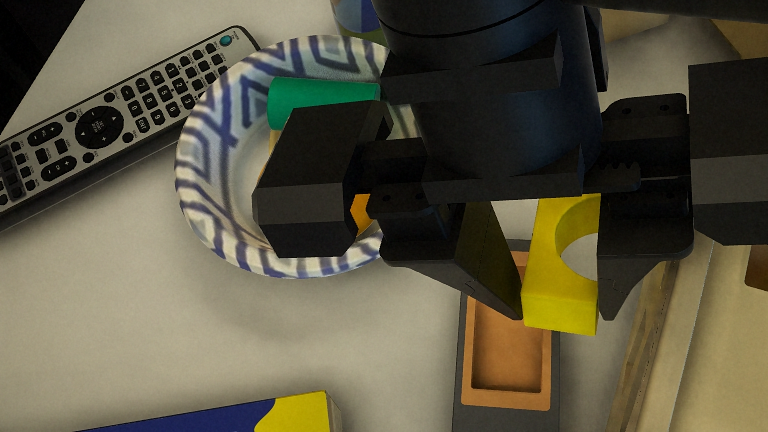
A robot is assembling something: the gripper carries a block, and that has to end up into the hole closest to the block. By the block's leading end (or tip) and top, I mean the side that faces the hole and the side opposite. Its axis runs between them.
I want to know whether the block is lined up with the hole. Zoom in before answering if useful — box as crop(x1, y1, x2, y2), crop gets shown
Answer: crop(400, 92, 740, 432)
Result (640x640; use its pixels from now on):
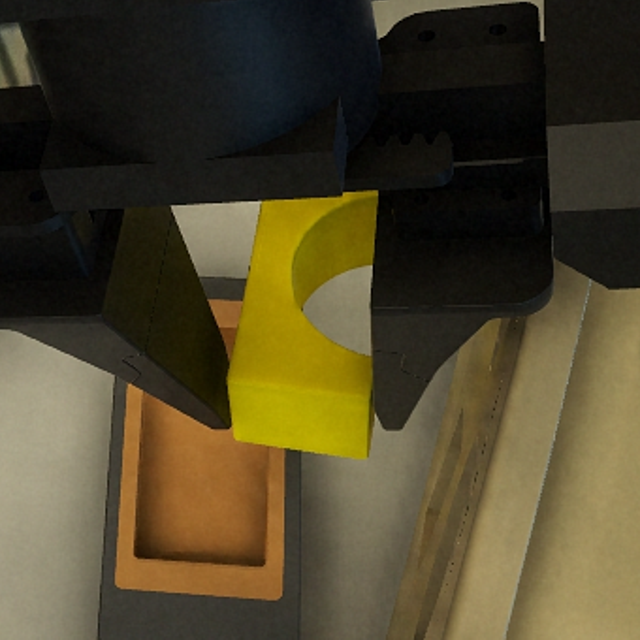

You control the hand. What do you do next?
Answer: Swing the block's top 7.2° right and 5.0° towards the camera, pivoting on its leading end. Turn it 8.4° counterclockwise, as seen from its top. Move the block 23.9 mm left and 15.1 mm towards the camera. Then push it straight in.

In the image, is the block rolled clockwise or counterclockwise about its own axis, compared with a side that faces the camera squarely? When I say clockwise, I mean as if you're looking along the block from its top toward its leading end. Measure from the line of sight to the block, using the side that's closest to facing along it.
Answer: Clockwise
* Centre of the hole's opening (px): (203, 440)
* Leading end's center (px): (320, 333)
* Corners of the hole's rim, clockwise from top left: (146, 323), (271, 329), (266, 567), (132, 557)
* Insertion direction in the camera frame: [0.12, 0.44, 0.89]
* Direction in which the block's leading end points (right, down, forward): [0.22, 0.53, 0.82]
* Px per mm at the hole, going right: 4.0
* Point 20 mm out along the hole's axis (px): (205, 414)
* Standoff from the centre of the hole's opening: 44.4 mm
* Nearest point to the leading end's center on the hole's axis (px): (207, 377)
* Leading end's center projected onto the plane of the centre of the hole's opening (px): (305, 399)
